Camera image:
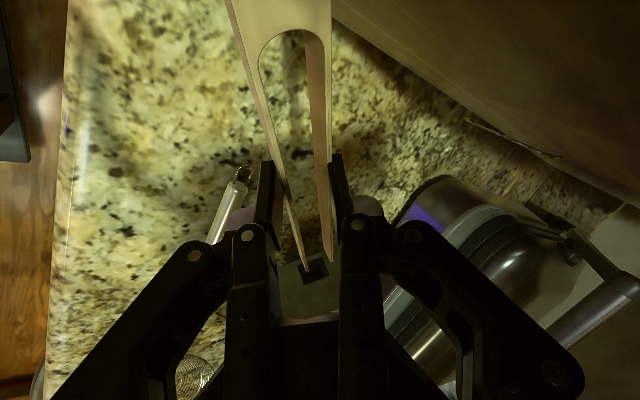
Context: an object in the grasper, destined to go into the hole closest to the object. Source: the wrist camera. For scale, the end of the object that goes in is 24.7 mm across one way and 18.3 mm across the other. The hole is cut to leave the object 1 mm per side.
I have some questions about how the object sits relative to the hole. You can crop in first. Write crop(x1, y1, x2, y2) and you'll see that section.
crop(270, 200, 370, 300)
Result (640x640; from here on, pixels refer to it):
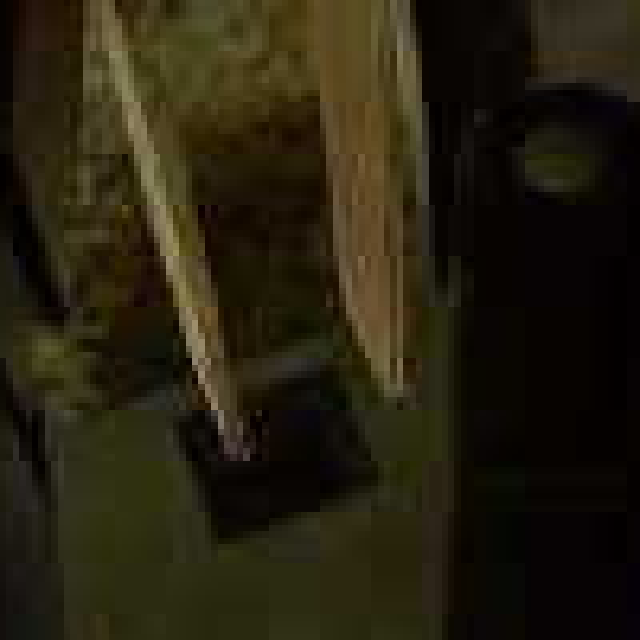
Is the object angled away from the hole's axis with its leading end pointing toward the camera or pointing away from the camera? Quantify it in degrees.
Toward, 1°
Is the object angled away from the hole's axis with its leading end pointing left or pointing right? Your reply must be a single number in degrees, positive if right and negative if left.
5
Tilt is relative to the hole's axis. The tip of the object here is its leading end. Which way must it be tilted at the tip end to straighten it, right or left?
left
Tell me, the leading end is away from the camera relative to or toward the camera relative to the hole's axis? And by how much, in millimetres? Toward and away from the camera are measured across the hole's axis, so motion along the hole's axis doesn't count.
Toward, 0.4 mm
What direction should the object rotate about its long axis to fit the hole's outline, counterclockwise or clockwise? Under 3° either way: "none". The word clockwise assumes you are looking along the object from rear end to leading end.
none
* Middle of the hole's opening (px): [277, 451]
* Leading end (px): [298, 380]
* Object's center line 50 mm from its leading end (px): [274, 229]
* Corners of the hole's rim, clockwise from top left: [173, 420], [333, 361], [383, 482], [217, 545]
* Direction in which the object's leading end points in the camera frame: [0.04, 0.52, 0.85]
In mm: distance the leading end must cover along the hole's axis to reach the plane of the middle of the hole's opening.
Can't tell exactly at this size: roughly 11 to 41 mm. A closer look would settle it.
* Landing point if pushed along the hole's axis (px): [290, 454]
